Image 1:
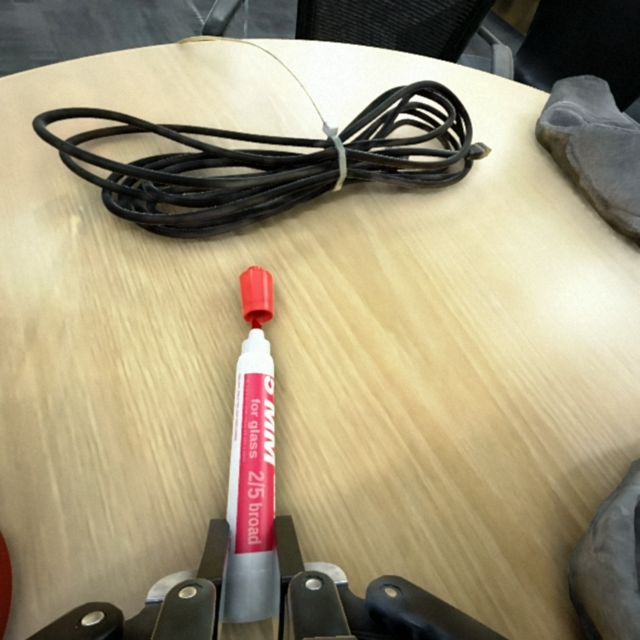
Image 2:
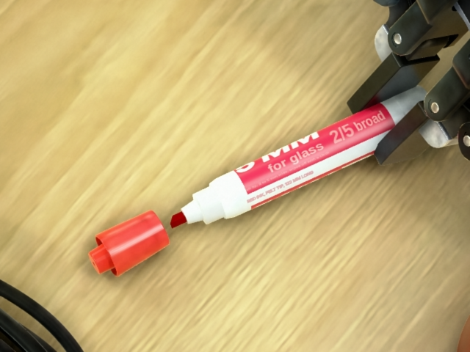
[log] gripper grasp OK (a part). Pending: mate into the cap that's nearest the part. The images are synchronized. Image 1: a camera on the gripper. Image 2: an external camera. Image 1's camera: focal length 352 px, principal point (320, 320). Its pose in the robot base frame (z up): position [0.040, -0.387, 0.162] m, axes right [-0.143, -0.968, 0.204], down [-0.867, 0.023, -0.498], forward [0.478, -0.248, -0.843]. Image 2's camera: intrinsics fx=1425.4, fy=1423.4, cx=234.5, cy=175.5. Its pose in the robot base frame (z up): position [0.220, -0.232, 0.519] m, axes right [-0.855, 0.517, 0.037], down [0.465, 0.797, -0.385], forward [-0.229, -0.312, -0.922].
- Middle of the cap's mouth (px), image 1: (258, 316)
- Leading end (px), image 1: (255, 320)
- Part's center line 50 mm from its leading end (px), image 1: (252, 423)
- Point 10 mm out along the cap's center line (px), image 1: (259, 334)
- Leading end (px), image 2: (169, 224)
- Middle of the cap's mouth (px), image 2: (160, 227)
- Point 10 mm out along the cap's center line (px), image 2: (182, 214)
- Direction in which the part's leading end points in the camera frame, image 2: [-0.90, 0.41, -0.17]
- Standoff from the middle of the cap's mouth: 3.4 mm
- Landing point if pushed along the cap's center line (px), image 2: (162, 228)
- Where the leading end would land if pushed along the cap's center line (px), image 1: (255, 314)

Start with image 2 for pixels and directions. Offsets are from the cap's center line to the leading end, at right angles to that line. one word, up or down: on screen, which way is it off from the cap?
down

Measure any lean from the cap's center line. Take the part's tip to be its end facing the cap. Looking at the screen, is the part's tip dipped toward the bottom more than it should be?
No

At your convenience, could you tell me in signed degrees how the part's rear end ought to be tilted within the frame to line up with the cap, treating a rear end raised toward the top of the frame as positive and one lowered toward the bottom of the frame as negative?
+4°

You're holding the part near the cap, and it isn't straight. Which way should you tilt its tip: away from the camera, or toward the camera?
toward

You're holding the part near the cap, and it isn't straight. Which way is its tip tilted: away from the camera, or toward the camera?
away

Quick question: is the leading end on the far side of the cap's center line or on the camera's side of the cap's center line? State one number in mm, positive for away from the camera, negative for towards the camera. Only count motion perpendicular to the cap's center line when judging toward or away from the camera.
-2.7

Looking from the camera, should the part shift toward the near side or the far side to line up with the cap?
Far side
